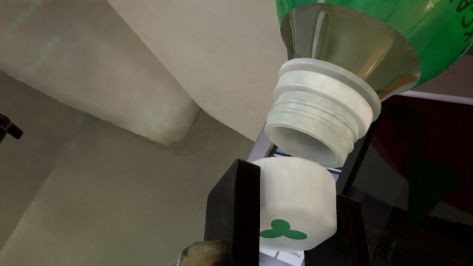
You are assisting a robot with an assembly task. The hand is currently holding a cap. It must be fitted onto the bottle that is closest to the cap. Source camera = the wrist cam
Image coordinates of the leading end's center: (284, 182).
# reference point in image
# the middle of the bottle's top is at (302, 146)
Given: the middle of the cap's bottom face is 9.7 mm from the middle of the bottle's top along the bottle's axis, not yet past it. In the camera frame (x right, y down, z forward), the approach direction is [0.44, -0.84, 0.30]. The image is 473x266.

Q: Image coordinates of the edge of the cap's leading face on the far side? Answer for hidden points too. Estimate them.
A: (278, 206)

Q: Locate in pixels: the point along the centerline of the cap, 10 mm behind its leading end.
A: (283, 212)

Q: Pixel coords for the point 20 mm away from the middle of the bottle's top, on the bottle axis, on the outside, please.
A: (273, 207)

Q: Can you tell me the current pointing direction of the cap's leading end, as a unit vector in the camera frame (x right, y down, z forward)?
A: [0.08, -0.80, 0.59]

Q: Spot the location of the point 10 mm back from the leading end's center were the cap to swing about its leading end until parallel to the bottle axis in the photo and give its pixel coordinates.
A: (270, 212)

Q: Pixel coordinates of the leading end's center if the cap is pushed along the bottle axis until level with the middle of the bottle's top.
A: (297, 155)

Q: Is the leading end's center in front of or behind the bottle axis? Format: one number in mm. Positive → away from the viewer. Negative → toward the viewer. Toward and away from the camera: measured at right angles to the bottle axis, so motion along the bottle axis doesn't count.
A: 9.4

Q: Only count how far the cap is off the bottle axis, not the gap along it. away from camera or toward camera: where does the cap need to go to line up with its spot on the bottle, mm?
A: toward camera, 9.4 mm

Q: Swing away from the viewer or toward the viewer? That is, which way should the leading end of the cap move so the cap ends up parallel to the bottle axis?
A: toward

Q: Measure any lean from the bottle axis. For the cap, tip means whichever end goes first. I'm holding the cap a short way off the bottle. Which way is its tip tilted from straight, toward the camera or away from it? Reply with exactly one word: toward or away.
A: away

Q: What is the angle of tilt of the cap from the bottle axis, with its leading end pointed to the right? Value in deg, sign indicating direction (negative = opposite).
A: -20

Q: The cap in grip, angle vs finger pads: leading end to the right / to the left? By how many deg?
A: 0°
